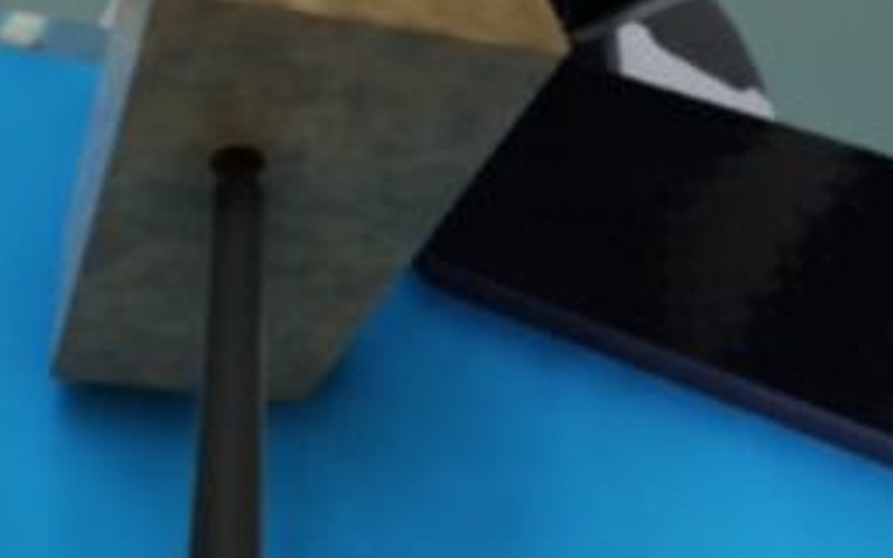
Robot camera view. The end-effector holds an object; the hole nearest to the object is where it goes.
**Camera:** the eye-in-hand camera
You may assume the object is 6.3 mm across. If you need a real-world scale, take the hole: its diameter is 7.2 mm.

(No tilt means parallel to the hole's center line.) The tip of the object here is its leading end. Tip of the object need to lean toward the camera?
Yes

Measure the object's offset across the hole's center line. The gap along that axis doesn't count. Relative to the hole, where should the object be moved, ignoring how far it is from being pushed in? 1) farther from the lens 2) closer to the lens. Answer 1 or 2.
2

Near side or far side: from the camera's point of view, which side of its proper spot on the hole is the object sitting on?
Far side

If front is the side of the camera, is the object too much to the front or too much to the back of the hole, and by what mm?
Too much to the back, 2 mm.

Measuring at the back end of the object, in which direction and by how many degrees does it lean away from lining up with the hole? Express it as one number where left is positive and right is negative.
+4°
